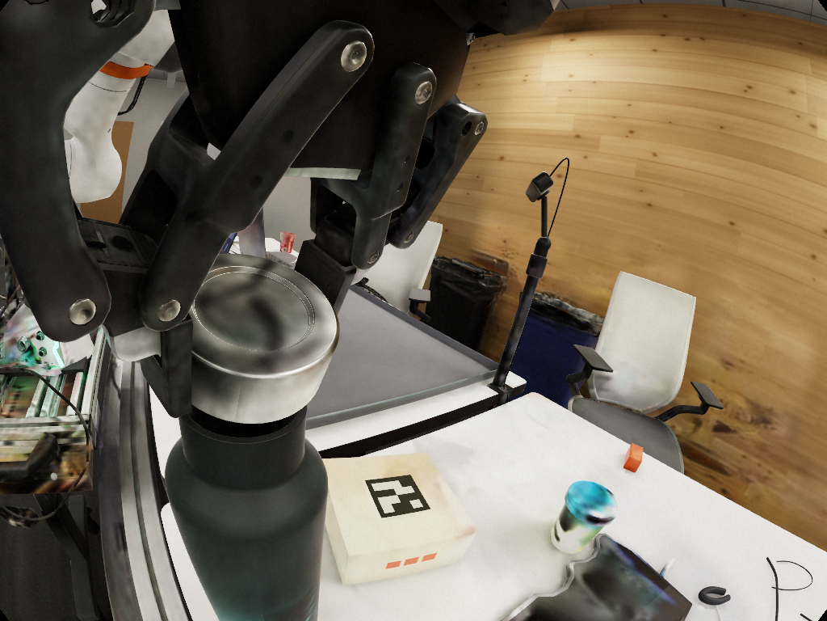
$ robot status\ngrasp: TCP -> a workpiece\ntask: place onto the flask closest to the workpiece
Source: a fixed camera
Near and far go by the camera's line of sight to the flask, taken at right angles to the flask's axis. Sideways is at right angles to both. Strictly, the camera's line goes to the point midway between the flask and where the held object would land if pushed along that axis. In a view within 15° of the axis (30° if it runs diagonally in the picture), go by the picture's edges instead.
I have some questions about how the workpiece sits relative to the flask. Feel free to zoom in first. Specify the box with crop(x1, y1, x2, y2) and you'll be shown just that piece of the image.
crop(170, 230, 440, 500)
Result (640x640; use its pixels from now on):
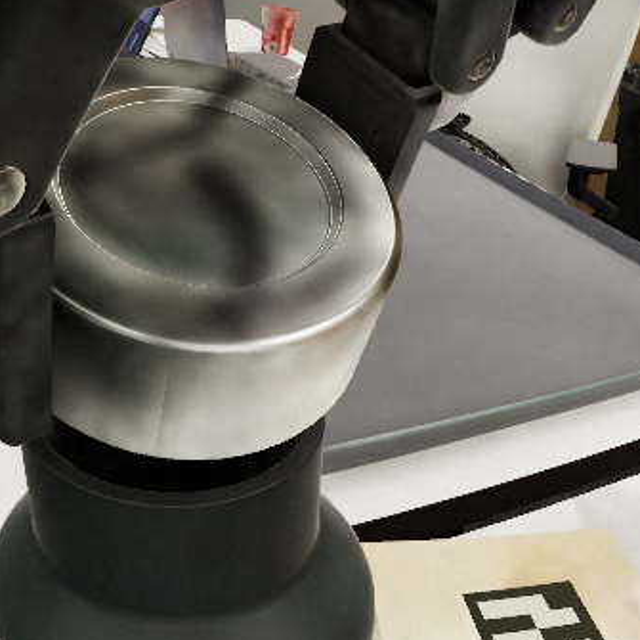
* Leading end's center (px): (173, 292)
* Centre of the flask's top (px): (170, 401)
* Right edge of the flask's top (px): (324, 401)
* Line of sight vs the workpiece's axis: 44 degrees
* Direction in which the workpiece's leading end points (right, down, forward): [-0.44, 0.76, 0.48]
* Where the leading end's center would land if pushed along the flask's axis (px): (173, 401)
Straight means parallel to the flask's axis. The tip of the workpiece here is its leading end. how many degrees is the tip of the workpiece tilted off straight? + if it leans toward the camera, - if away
-20°
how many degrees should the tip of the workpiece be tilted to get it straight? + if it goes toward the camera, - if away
+20°
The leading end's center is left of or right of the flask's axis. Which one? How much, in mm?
Right, 0.5 mm
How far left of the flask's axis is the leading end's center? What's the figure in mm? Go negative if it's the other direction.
-0.5
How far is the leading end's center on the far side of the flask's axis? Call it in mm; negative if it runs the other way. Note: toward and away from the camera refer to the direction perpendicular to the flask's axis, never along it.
0.0
